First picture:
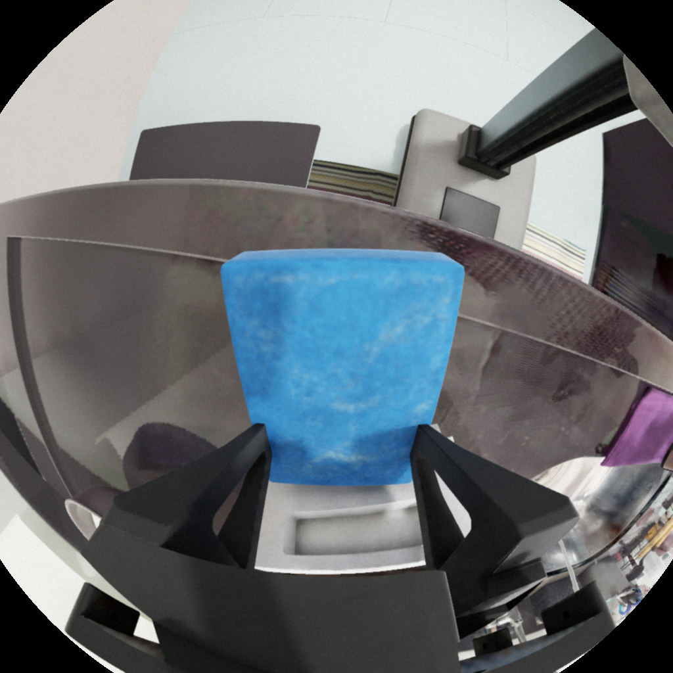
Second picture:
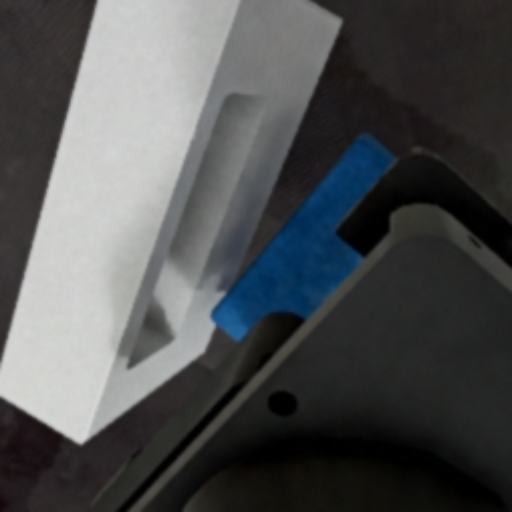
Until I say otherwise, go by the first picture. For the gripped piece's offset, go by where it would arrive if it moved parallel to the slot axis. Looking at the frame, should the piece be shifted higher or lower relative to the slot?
Lower
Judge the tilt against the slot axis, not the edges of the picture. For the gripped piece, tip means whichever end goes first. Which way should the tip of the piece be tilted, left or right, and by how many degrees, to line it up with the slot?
Right, 15.3 degrees
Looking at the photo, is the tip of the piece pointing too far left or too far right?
It's pointing too far left.
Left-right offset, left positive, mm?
4 mm
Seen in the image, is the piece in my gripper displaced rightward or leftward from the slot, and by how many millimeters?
Leftward, 4 mm
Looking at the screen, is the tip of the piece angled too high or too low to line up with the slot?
Too low
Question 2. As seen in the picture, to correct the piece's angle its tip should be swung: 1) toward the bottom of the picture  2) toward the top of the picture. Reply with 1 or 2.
2
